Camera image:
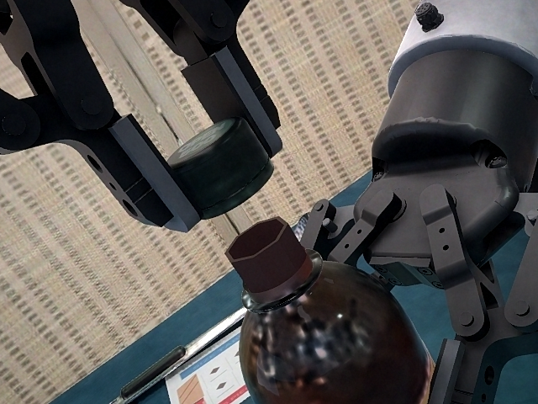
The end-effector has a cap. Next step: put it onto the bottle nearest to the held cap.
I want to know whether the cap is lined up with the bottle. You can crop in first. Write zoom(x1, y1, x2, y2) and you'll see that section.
zoom(170, 110, 380, 320)
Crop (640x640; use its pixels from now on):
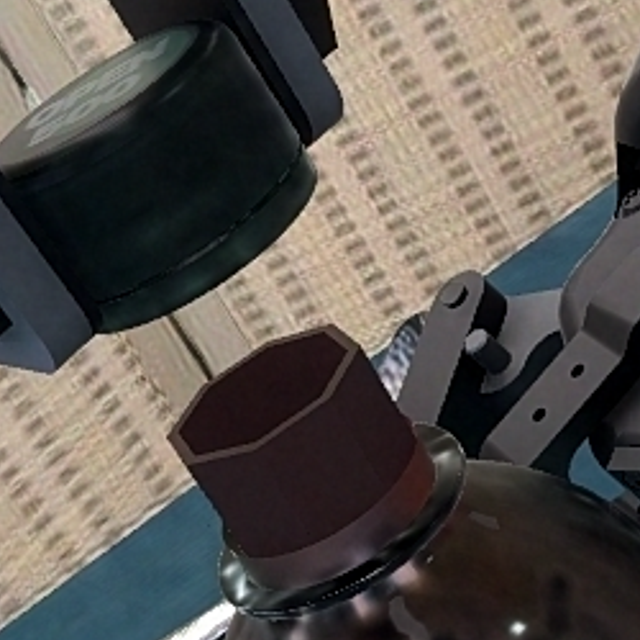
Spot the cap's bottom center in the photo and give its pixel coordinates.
(196, 245)
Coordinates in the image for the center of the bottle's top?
(261, 392)
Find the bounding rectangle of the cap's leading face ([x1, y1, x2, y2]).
[76, 160, 319, 336]
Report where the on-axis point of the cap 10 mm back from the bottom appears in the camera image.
(143, 166)
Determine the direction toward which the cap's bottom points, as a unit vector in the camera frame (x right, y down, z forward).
[0.51, 0.78, 0.36]
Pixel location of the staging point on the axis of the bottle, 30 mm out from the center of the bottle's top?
(118, 168)
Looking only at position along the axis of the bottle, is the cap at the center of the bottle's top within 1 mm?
no
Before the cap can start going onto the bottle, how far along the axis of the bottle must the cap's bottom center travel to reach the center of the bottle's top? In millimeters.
19.8 mm
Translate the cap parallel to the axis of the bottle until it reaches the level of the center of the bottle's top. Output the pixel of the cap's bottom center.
(290, 393)
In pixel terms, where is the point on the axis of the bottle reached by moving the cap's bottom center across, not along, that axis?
(168, 247)
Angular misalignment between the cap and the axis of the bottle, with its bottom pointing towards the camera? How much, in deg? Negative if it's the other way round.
0
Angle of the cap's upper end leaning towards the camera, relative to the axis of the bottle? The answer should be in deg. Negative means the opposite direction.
0
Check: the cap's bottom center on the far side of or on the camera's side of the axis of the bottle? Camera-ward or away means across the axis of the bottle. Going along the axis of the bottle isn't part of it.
camera's side
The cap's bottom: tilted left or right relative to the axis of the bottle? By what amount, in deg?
2 degrees right
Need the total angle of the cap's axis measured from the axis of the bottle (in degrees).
2
